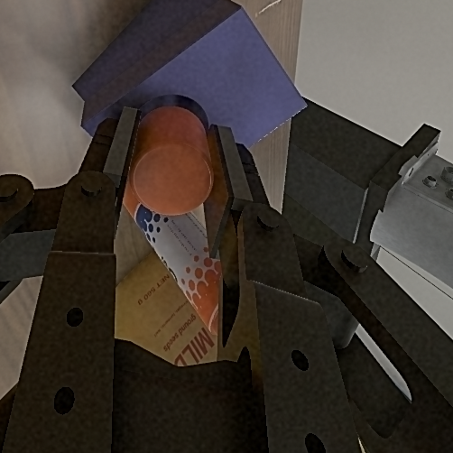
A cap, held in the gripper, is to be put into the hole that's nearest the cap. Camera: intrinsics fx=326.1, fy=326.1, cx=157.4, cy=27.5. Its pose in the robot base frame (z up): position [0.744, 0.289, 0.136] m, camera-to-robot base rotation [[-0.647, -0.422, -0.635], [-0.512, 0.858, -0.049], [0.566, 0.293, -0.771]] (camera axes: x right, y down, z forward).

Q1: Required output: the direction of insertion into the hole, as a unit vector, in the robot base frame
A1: [-0.41, -0.20, -0.89]
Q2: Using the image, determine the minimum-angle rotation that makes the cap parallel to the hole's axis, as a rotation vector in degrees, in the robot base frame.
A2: [3, -10, 1]
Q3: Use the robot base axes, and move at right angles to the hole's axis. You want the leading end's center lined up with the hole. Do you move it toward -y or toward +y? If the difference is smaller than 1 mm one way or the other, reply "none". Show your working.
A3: Move to the right ≈ 0.3 mm, along [-0.53, -0.74, 0.41]
Move away from the viewer ≈ -0.3 mm, along [-0.74, 0.64, 0.20]
y: 0.3 × -0.74 + -0.3 × 0.64 = -0.4 mm
=> none
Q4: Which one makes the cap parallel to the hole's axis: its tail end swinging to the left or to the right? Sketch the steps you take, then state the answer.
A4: Leading end at (170, 138)
20 mm back along its center line: (170, 171)
If it were straight, that would be at (181, 174)
The difference has a component of 9.3 px to the left
At about 3.05 px/mm, that's 9.3 / 3.05 = 3.0 mm
Its tail end leans asin(3.0 / 20) = 9° that way, so its leading end points to the right
=> Right
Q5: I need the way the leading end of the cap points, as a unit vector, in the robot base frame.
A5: [-0.56, -0.24, -0.79]
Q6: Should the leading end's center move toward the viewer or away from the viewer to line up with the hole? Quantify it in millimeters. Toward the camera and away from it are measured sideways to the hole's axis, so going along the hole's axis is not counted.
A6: Toward, 0.3 mm
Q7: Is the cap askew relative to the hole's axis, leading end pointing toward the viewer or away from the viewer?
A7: Away
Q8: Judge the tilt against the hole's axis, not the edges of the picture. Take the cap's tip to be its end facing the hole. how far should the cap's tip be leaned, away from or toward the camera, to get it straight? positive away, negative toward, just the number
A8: -6°
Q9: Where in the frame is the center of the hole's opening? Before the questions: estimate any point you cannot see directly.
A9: (169, 131)
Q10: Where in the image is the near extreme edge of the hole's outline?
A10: (158, 96)
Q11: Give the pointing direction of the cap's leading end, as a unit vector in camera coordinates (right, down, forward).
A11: [0.04, -0.20, 0.98]
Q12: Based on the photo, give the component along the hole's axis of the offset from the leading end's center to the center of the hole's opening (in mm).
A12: 4.2 mm
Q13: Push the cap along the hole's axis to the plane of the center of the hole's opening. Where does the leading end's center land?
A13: (168, 132)
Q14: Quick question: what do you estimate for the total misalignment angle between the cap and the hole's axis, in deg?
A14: 11°
